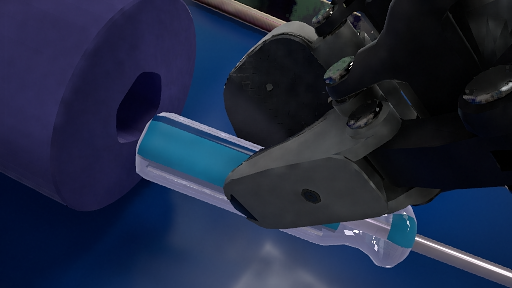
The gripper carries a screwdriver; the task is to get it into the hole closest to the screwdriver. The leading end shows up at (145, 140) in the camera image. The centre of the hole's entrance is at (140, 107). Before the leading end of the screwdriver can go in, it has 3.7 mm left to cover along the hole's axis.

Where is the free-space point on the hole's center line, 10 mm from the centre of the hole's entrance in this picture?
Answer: (168, 120)
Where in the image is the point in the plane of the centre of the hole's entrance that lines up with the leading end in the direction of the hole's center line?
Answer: (135, 135)
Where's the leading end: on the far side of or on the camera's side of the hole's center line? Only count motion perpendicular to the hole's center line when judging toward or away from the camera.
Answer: Far side
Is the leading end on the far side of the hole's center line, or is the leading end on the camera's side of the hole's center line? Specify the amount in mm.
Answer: Far side, 5.4 mm
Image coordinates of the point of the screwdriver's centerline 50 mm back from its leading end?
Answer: (290, 194)
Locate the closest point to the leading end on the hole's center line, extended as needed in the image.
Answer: (150, 112)
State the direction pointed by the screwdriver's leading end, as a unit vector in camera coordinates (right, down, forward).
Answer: [-0.94, -0.35, 0.01]
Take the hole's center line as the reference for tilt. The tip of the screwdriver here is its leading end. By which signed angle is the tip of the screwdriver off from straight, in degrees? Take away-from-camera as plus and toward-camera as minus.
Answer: -8°
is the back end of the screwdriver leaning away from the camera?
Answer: yes
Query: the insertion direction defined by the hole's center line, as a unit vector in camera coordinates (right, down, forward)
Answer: [-0.90, -0.40, 0.15]
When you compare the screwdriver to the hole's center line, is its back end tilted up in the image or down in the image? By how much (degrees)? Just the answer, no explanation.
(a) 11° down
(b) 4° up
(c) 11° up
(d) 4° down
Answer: b
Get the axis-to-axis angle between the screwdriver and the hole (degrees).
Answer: 9°
